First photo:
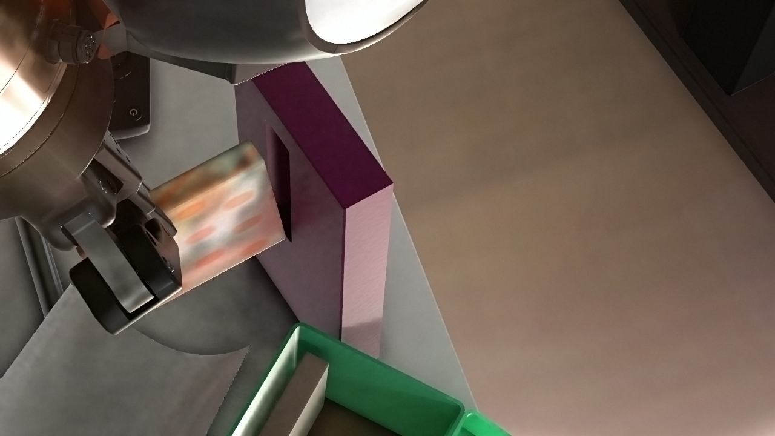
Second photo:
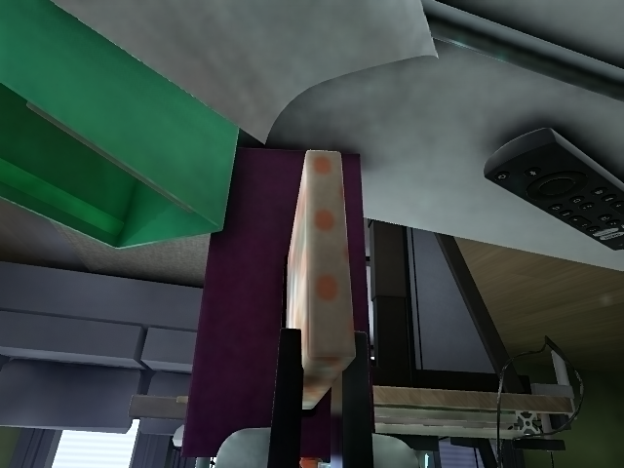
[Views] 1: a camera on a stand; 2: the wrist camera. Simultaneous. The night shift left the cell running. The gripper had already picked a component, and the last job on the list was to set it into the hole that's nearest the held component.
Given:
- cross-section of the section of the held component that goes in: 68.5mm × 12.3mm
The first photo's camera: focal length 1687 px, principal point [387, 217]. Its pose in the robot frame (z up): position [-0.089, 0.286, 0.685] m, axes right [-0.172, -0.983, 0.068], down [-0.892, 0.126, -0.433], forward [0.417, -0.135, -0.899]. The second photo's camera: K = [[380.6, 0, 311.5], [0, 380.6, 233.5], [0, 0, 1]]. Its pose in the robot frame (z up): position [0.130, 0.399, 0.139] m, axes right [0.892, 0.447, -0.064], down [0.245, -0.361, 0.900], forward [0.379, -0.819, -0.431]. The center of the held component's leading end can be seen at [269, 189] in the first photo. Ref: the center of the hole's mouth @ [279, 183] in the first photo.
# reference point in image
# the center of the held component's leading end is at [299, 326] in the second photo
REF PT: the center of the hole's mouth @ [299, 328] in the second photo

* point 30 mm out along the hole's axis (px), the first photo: [211, 219]
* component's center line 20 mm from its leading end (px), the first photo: [223, 215]
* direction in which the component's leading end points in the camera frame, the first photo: [0.85, -0.49, 0.17]
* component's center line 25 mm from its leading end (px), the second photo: [303, 306]
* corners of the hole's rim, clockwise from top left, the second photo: [284, 254], [318, 255], [318, 417], [277, 416]
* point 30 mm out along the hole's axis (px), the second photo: [302, 312]
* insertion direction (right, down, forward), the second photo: [-0.07, 0.43, 0.90]
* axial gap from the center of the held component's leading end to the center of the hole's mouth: 4.6 mm
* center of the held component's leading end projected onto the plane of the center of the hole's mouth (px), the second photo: [299, 328]
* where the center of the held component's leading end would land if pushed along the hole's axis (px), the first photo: [279, 184]

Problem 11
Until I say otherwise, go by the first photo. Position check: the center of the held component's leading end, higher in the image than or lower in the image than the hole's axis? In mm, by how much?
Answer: 0.2 mm lower

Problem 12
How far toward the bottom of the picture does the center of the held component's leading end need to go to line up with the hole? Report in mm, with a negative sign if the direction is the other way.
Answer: -0.2

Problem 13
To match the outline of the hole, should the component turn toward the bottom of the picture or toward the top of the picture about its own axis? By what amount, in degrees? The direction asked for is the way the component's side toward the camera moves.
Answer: 1 degree down

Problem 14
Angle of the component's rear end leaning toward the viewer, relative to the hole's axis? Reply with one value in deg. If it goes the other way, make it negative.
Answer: -7

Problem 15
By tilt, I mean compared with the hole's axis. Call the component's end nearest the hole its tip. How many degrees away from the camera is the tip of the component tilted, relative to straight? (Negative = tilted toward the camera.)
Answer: -7°

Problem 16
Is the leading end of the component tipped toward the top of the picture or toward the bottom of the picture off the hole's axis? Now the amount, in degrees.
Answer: 1 degree up

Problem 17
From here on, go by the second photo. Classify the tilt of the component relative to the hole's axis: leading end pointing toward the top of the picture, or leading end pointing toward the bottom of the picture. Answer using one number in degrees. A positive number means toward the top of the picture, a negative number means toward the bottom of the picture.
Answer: -7

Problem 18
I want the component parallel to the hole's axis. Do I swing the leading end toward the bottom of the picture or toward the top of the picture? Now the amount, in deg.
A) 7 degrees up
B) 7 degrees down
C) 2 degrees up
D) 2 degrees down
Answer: A

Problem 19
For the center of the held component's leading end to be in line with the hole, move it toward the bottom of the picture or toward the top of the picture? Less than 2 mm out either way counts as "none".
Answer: none
